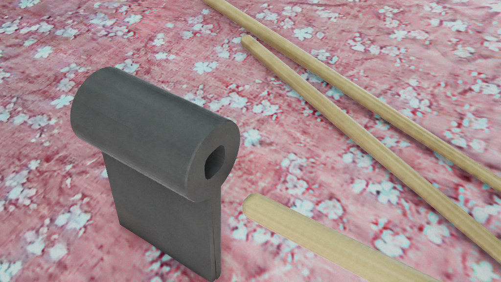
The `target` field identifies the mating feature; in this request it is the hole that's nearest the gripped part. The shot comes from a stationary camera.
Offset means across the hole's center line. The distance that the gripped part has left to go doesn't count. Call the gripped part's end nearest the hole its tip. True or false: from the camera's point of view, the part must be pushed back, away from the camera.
True
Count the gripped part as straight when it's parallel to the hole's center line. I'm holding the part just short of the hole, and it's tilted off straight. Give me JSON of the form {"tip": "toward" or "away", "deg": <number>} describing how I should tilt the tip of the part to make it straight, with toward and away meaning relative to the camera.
{"tip": "toward", "deg": 8}
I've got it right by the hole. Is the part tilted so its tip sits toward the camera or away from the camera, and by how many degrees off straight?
Tip away from the camera, 8°
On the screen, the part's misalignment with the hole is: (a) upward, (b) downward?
(b) downward
